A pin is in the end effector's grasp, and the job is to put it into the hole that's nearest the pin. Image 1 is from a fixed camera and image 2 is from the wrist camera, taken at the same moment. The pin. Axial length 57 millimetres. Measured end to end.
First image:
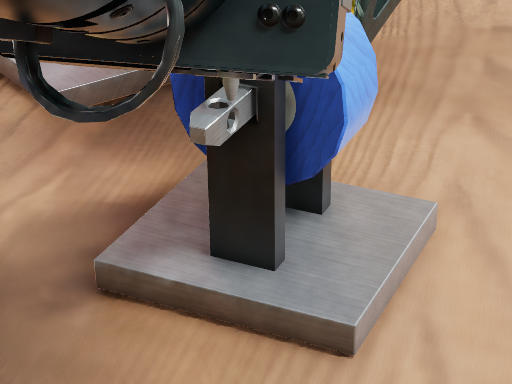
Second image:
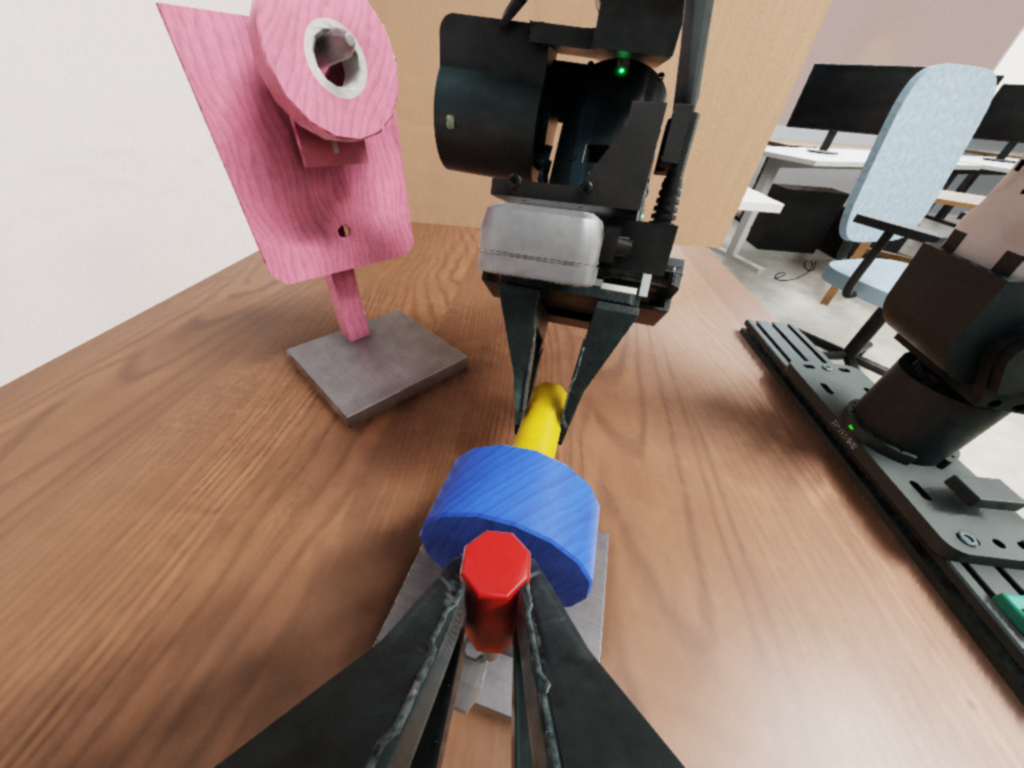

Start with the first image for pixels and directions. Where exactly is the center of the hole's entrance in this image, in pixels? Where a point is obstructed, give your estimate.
[218, 103]
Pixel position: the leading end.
[231, 100]
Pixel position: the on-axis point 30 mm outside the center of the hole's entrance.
[216, 21]
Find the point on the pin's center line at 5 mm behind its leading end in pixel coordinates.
[231, 86]
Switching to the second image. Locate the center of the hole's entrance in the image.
[474, 643]
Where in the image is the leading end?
[490, 657]
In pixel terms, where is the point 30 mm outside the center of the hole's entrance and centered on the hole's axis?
[473, 612]
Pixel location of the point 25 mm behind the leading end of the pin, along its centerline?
[492, 623]
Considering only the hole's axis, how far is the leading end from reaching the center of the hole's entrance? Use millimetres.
3.4 mm
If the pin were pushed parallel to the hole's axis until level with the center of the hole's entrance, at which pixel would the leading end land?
[490, 660]
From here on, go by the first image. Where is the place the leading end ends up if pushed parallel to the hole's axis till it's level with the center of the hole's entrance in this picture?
[231, 109]
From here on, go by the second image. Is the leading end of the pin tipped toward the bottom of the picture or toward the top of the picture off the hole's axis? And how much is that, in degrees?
6° down
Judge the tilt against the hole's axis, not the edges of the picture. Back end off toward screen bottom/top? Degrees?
Toward screen top, 6°
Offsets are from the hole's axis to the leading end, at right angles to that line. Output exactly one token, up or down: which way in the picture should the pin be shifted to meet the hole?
up
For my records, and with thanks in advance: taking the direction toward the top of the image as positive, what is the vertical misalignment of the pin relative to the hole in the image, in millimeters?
-4.3 mm
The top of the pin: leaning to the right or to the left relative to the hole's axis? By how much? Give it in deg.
0°
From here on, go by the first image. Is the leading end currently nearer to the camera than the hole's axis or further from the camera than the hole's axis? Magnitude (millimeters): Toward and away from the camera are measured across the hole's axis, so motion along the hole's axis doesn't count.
5.3 mm nearer
